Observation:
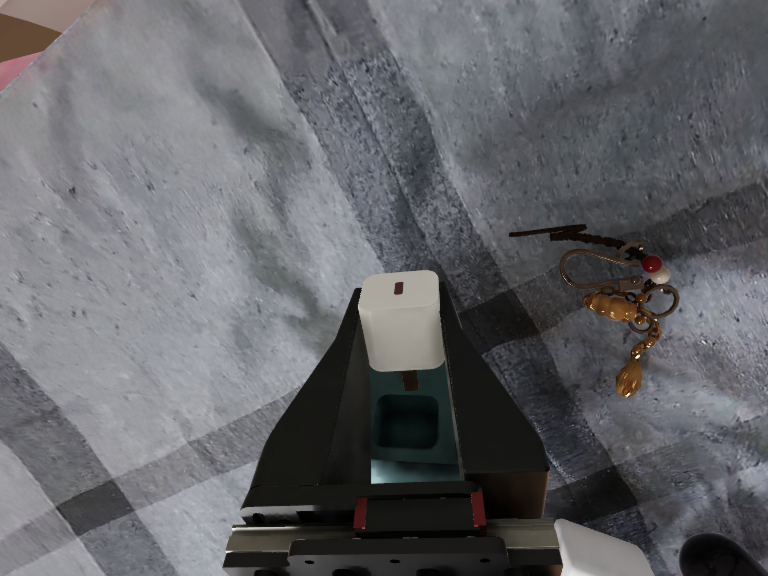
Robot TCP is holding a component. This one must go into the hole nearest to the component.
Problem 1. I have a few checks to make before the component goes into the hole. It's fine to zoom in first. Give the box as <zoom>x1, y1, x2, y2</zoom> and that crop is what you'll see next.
<zoom>260, 270, 530, 540</zoom>
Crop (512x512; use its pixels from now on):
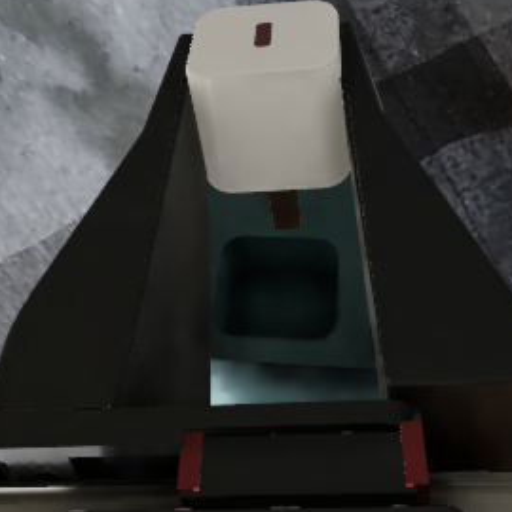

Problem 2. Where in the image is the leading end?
[288, 206]

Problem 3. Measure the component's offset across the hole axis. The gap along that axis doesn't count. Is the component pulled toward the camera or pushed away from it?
pushed

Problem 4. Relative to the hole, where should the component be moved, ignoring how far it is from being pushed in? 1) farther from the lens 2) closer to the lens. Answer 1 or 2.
2

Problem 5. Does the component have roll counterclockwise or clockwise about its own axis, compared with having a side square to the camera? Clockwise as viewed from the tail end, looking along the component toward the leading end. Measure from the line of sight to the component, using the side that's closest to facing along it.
Clockwise

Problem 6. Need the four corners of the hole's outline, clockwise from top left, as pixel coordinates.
[223, 235], [339, 239], [335, 341], [209, 334]

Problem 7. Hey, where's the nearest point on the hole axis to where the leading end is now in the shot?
[266, 239]

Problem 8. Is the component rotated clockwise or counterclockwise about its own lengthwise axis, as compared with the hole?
Counterclockwise

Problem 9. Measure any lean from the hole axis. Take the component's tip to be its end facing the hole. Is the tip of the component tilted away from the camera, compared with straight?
No

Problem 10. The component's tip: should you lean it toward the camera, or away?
away

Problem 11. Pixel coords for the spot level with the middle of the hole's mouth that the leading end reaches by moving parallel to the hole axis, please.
[296, 253]

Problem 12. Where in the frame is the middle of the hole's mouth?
[276, 285]

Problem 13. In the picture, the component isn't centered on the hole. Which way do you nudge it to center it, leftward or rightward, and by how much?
Leftward, 6.0 mm

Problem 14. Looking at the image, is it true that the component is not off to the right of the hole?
No

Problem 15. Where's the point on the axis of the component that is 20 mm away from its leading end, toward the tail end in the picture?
[277, 135]
